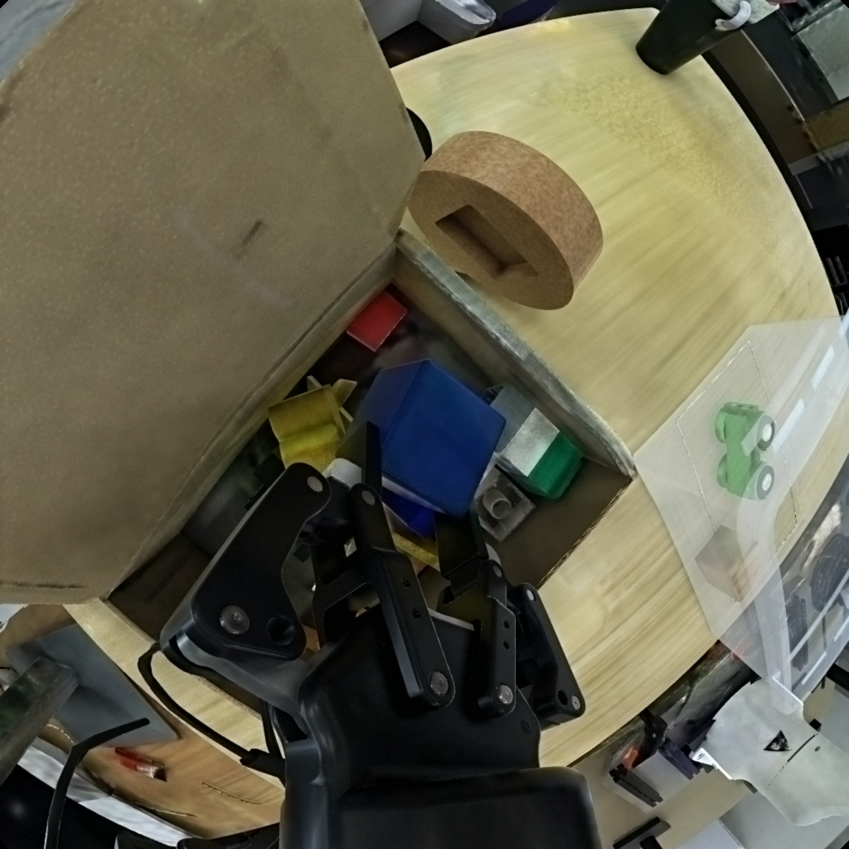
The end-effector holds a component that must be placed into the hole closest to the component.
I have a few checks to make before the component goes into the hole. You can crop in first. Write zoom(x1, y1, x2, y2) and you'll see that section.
zoom(260, 170, 710, 620)
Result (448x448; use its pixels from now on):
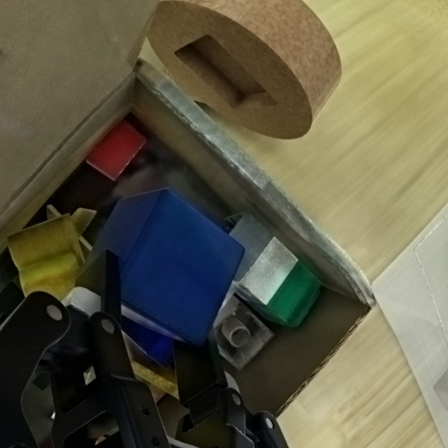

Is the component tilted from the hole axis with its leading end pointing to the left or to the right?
Left

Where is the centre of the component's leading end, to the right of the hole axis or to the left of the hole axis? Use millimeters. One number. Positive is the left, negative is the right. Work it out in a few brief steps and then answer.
Leading end at [181, 220], hole at [223, 76]
Gap along the axis ≈ 75.8 mm
Pushed straight in, it lands at [271, 98]
Its miss has a component of 51.9 px to the right
Scale that way ≈ 1.98 px/mm
Offset = 51.9 / 1.98 = 26.2 mm
=> -26.2

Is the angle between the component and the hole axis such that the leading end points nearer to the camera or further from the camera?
Further

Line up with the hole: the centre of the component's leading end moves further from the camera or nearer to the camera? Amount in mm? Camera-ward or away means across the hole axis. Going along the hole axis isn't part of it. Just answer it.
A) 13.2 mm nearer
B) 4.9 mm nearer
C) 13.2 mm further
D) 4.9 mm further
C

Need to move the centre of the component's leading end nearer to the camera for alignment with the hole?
No

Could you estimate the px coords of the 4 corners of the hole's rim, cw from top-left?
[172, 52], [208, 33], [279, 105], [234, 110]

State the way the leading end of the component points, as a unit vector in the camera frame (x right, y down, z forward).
[0.44, -0.86, 0.24]
